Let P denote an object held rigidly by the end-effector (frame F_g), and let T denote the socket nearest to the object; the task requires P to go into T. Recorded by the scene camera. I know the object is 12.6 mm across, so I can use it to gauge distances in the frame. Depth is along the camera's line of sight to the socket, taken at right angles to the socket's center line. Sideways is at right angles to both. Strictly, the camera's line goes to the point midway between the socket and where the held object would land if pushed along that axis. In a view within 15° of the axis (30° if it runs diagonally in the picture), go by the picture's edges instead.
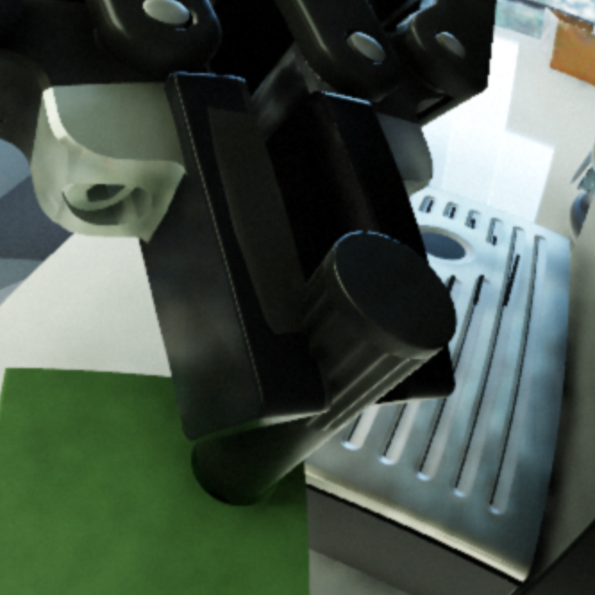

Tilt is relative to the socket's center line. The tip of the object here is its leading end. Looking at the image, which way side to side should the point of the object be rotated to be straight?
Right
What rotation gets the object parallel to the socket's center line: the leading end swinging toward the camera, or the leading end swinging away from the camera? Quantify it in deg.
Toward, 2°
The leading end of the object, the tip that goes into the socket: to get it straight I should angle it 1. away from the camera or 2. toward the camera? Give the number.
2
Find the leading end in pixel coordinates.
(237, 457)
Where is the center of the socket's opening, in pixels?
(236, 464)
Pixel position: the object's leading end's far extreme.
(254, 426)
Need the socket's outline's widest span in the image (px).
92 px
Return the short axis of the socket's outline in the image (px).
78 px
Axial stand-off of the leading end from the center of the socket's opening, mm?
1.6 mm
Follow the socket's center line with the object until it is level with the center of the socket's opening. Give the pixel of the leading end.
(235, 462)
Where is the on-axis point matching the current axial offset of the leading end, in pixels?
(239, 459)
